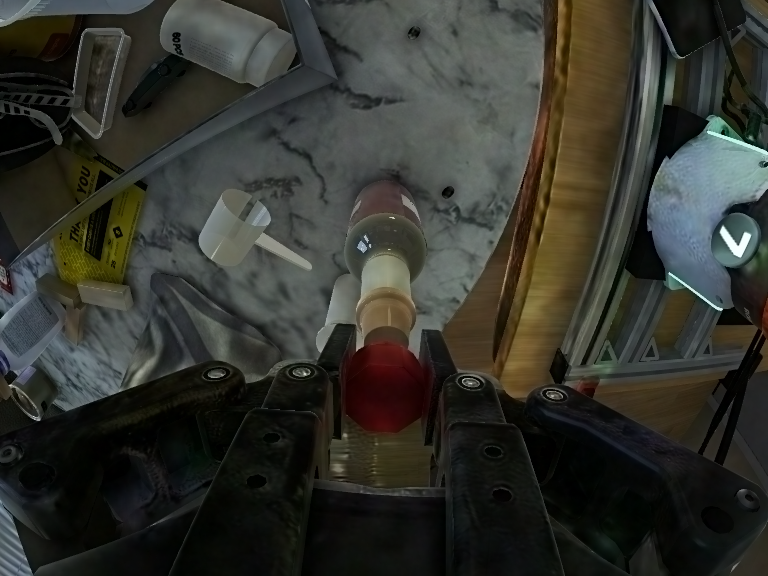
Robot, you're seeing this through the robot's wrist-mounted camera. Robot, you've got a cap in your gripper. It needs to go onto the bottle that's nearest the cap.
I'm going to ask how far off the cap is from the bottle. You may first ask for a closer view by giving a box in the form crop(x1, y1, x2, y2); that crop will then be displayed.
crop(280, 220, 480, 420)
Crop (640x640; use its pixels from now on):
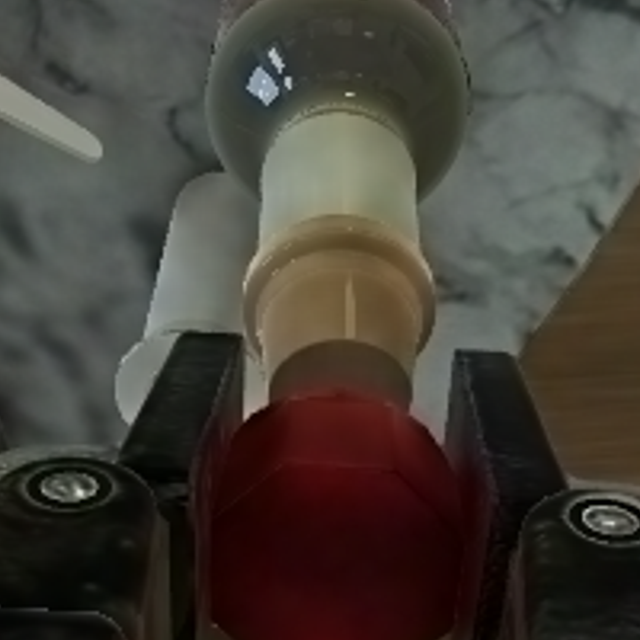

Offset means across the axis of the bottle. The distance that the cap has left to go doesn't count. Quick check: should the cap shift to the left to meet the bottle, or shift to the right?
It should shift to the right.

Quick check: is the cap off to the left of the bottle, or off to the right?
It's off to the left.

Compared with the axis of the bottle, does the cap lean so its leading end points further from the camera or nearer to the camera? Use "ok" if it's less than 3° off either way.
further

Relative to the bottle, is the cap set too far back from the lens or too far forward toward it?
Too far forward toward the lens, 9 mm.

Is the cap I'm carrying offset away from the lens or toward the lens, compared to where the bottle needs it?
It's offset toward the lens.
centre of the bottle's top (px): (339, 398)
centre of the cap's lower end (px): (333, 497)
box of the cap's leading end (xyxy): [213, 387, 453, 595]
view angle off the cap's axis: 30°
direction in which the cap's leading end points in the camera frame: [0.02, -0.27, 0.96]
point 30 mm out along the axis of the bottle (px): (341, 581)
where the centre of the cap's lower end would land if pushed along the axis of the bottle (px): (333, 340)
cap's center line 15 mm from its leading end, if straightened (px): (334, 611)
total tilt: 14°
